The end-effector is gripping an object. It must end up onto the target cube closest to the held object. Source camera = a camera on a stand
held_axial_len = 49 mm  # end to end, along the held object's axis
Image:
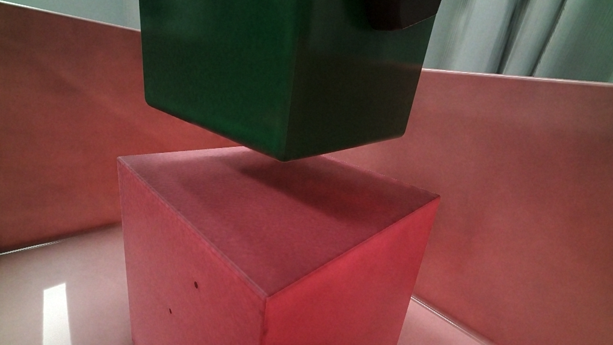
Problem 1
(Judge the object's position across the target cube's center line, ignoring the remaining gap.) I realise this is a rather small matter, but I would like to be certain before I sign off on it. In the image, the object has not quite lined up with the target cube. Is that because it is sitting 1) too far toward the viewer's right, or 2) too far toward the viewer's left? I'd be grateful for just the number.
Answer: 2
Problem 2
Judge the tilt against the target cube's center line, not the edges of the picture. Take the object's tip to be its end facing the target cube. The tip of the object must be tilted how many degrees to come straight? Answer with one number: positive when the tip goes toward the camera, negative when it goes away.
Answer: +2.2°
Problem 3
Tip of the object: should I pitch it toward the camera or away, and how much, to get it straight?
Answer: Toward, 2.2°
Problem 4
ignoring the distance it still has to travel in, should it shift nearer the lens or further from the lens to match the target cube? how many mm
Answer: nearer the lens, 6 mm
